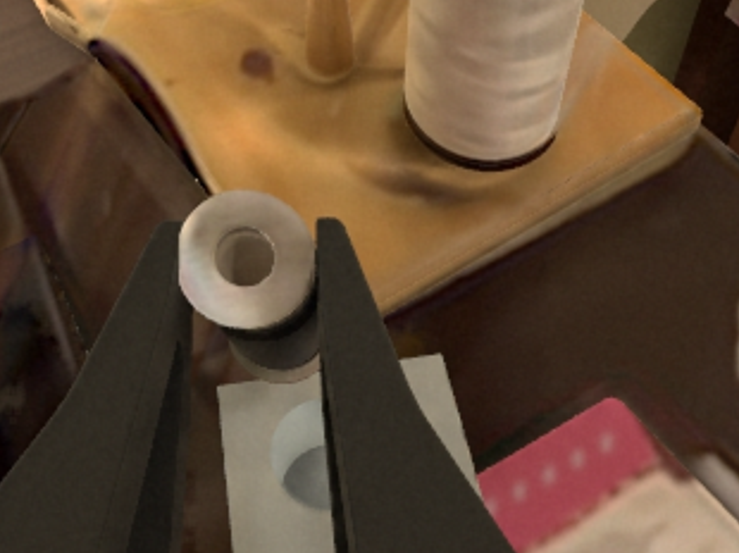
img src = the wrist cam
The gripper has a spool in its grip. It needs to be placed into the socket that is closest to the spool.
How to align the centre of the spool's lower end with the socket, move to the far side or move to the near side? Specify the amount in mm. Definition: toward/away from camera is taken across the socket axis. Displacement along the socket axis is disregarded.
10 mm to the near side

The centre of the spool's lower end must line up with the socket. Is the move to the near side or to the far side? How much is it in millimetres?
10 mm to the near side

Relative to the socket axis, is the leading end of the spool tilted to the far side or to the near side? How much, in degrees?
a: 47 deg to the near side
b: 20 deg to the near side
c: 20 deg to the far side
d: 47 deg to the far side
c

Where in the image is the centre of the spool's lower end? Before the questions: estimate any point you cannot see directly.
(281, 329)

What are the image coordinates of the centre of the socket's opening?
(328, 452)

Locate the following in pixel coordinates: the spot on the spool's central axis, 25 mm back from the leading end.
(268, 307)

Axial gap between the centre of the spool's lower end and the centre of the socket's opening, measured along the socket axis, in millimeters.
35 mm

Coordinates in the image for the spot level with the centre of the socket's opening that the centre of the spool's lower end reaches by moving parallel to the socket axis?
(295, 408)

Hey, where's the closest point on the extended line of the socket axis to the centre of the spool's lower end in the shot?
(318, 376)
